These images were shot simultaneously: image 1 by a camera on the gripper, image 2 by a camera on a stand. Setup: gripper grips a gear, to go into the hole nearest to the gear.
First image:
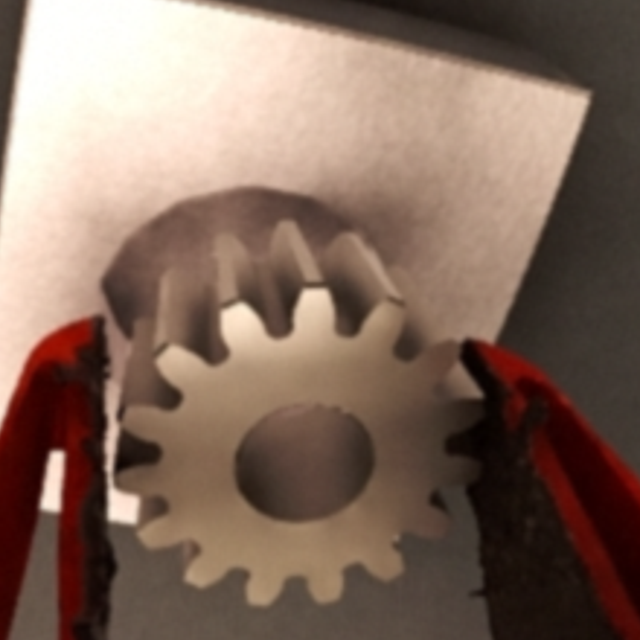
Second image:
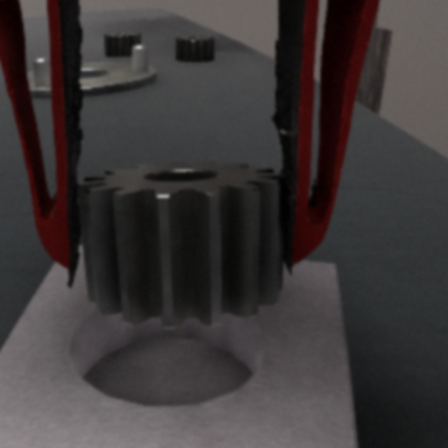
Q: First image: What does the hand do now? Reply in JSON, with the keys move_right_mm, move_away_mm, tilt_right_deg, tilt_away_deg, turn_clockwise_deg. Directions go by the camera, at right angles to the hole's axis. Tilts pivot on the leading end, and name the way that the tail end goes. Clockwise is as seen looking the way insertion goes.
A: {"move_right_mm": -4.2, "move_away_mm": 0.1, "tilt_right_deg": -1, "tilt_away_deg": 11, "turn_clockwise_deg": 0}

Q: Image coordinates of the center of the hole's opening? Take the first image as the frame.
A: (244, 324)

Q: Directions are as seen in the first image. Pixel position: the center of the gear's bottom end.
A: (281, 368)

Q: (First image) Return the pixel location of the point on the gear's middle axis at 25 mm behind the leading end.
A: (304, 462)

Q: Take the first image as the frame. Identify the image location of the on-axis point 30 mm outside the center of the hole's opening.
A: (264, 457)

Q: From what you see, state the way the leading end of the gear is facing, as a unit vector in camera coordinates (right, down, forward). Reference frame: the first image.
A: [0.02, -0.20, 0.98]

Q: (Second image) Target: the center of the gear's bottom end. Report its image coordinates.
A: (185, 290)

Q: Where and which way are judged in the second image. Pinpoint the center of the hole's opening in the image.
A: (167, 340)

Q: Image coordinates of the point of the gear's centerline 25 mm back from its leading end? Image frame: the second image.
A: (181, 178)

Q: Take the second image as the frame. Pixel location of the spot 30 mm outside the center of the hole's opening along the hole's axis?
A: (165, 222)

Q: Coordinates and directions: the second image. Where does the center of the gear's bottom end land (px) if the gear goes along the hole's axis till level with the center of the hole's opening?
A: (184, 337)

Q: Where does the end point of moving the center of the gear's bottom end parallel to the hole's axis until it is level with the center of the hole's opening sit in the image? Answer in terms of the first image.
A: (271, 318)

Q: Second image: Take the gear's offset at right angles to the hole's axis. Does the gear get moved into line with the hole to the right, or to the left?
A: left

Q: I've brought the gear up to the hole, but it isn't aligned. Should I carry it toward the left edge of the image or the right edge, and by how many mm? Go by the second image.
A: The left edge, 4.0 mm
